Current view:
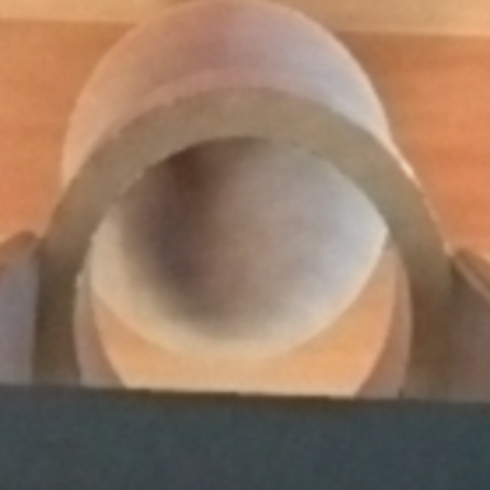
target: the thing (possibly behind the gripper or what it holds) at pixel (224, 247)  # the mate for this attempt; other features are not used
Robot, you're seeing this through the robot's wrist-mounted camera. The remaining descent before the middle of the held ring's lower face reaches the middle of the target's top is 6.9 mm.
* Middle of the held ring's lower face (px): (243, 275)
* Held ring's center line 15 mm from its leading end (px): (243, 317)
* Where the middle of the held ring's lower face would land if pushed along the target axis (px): (243, 244)

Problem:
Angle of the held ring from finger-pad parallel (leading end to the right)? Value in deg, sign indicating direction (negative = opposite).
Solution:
0.2

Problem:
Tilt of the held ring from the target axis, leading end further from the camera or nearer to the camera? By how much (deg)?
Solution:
Further, 12.1°

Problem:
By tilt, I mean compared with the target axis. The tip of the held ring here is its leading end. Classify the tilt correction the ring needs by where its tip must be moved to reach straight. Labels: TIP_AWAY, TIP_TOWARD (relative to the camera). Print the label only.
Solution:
TIP_TOWARD

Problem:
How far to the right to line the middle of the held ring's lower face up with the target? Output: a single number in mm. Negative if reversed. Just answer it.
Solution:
-2.1

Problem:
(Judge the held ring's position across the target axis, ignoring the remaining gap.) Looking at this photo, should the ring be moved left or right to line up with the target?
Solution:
It should be moved left.
